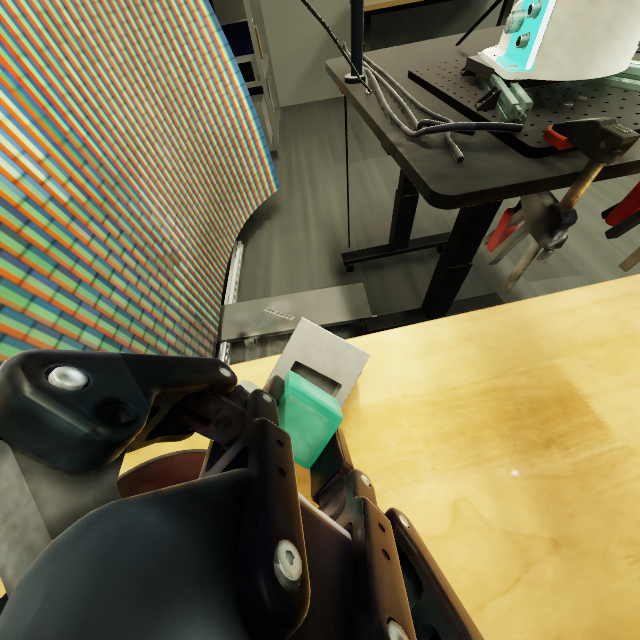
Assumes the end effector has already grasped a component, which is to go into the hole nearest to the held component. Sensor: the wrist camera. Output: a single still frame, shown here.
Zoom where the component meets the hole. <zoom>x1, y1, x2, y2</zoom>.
<zoom>220, 310, 380, 470</zoom>
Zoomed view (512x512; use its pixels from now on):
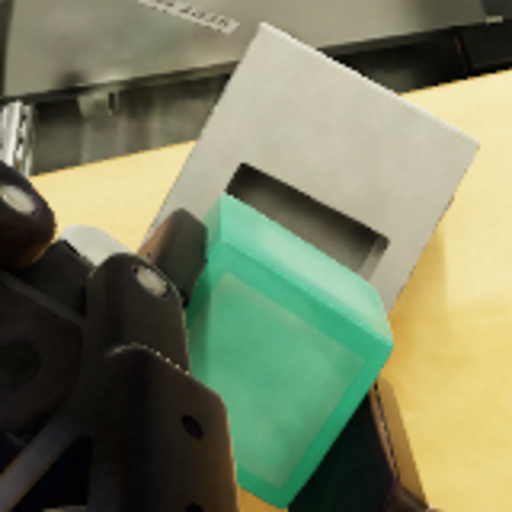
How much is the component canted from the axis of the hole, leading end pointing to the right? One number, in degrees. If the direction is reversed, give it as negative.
-2
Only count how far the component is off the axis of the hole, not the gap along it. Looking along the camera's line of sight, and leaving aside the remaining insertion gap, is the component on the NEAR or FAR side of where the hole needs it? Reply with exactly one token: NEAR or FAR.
NEAR
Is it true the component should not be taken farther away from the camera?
No
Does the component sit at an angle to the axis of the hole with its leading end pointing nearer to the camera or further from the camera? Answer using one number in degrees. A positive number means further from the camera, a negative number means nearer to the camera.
-3
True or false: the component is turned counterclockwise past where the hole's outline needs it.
False
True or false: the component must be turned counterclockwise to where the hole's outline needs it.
True
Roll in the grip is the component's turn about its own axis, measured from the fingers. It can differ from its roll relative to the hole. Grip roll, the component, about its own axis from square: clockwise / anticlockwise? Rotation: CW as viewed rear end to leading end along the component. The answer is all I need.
anticlockwise
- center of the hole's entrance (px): [278, 269]
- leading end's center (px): [251, 311]
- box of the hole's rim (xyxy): [164, 158, 391, 380]
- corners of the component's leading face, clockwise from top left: [223, 186], [378, 288], [279, 433], [123, 334]
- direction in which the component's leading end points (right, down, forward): [-0.05, -0.05, 1.00]
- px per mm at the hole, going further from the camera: 4.4
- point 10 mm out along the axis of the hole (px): [277, 283]
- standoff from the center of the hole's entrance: 0.0322 m
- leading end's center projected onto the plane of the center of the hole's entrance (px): [260, 261]
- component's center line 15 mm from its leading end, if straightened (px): [246, 342]
